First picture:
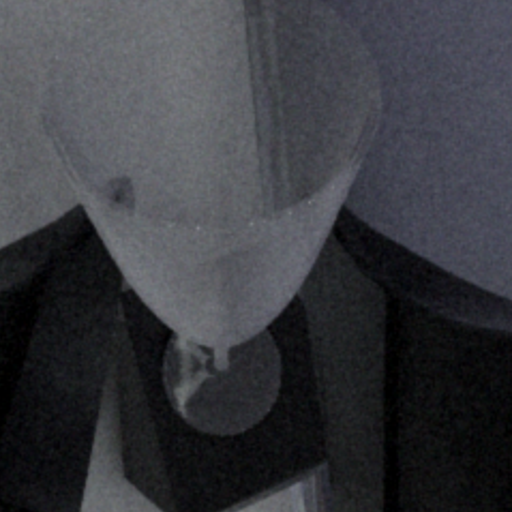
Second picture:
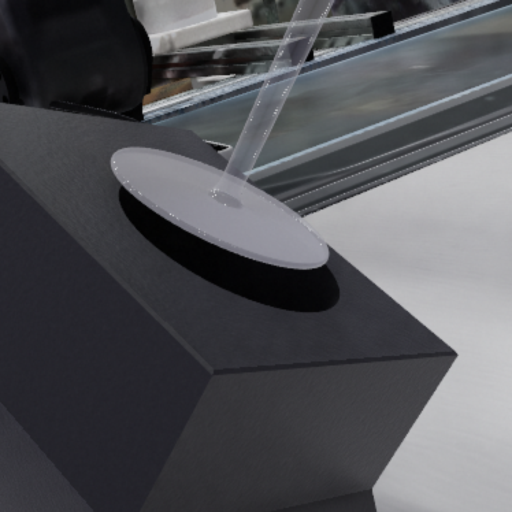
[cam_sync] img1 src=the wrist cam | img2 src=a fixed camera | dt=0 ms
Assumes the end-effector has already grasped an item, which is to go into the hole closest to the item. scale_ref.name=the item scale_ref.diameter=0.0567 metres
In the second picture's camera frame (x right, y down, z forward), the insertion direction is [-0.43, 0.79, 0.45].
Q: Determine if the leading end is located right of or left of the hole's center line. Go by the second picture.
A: left

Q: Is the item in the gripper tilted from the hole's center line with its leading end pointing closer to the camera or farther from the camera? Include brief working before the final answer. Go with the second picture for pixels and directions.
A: Leading end at (220, 209)
50 mm back along its center line: (313, 10)
If it were straight, that would be at (317, 14)
The difference has a component of 1.9 px farther from the camera
At about 0.74 px/mm, that's 1.9 / 0.74 = 2.6 mm
Its tail end leans asin(2.6 / 50) = 3° that way, so its leading end points closer to the camera
Final answer: closer

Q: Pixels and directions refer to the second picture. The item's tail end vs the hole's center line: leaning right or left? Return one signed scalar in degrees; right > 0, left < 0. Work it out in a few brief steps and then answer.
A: Leading end at (220, 209)
50 mm back along its center line: (313, 10)
If it were straight, that would be at (317, 14)
The difference has a component of 5.9 px left
At about 4.54 px/mm, that's 5.9 / 4.54 = 1.3 mm
Its tail end leans asin(1.3 / 50) = 1° that way, so its leading end points right
Final answer: -1

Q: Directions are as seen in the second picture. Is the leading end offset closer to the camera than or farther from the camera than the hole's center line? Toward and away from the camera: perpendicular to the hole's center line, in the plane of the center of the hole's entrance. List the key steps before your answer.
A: The second picture: leading end at (220, 209), hole at (231, 241)
The first picture: leading end at (221, 366), hole at (218, 349)
Let g be the gap along the axis, d the offset away from the second picture's camera, and s the offset to the right in the second picture
s ≈ -5.8 mm
In the second picture it looks 5.6 mm out along the axis: 0.94 g + 0.34 d = 5.6
In the first picture it looks -7.6 mm out along the axis: 0.29 g - 0.8 d + 0.53 s = -7.6
Solving: g = 3.5 mm, d = 6.9 mm
Final answer: farther

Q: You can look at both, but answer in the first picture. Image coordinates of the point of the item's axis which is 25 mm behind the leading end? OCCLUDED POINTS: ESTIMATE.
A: (220, 353)

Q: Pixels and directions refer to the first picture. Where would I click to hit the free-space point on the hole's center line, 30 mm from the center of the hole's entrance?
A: (218, 328)

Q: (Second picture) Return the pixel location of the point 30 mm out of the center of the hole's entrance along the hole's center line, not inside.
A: (289, 128)

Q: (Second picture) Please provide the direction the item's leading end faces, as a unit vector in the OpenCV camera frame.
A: [-0.41, 0.82, 0.40]

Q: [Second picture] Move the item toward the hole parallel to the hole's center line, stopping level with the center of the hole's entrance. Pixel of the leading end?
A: (214, 221)

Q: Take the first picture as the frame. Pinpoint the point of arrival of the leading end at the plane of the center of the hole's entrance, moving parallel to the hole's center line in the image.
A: (221, 368)
